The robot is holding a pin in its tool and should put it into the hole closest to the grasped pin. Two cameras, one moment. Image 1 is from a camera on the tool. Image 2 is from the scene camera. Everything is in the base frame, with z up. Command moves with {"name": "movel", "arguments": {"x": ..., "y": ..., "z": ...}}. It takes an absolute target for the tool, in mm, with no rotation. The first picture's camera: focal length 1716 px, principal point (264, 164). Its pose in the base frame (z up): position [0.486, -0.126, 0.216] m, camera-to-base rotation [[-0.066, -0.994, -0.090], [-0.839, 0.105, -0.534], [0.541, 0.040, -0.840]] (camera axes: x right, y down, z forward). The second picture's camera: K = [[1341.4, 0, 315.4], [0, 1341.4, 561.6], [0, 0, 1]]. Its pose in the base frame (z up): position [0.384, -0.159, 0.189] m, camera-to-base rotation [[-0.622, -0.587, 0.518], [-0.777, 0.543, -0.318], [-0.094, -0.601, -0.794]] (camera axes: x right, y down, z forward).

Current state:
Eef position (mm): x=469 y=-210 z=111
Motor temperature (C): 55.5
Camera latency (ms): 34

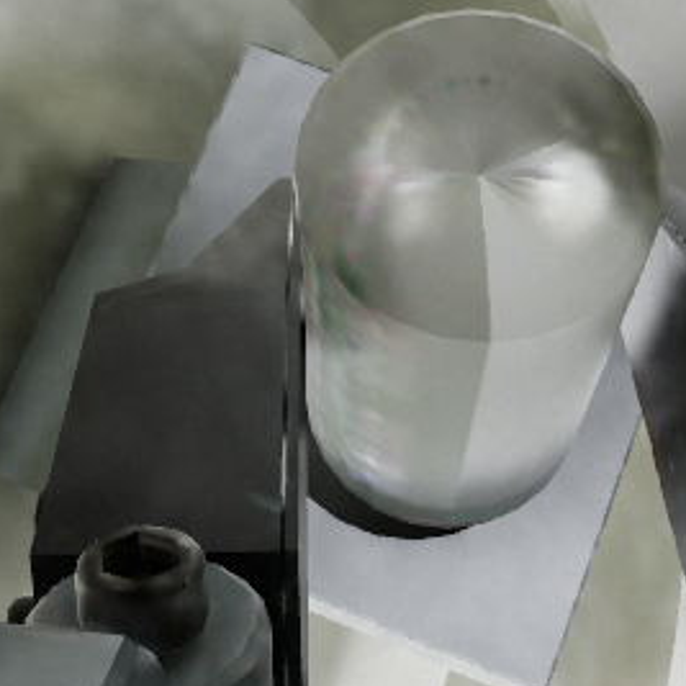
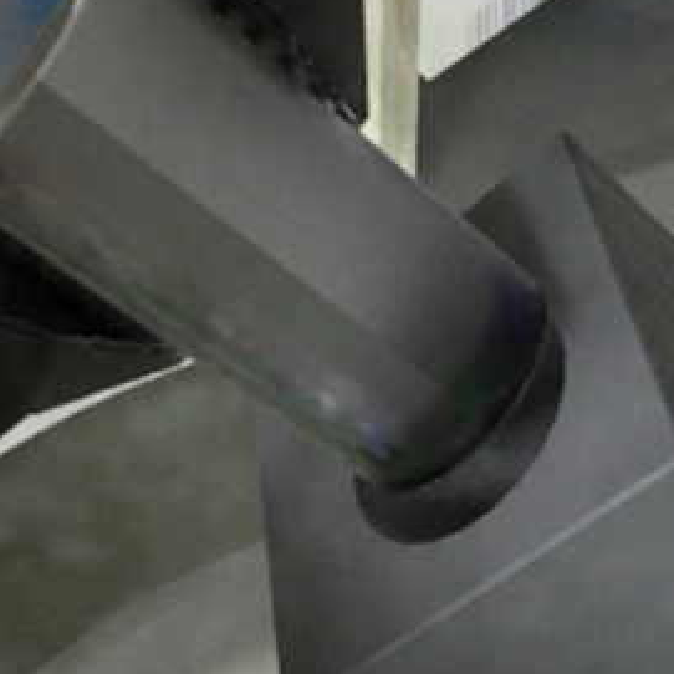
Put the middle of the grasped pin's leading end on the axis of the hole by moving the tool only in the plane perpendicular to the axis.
{"name": "movel", "arguments": {"x": 470, "y": -208, "z": 109}}
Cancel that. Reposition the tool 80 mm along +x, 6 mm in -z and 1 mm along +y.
{"name": "movel", "arguments": {"x": 549, "y": -209, "z": 105}}
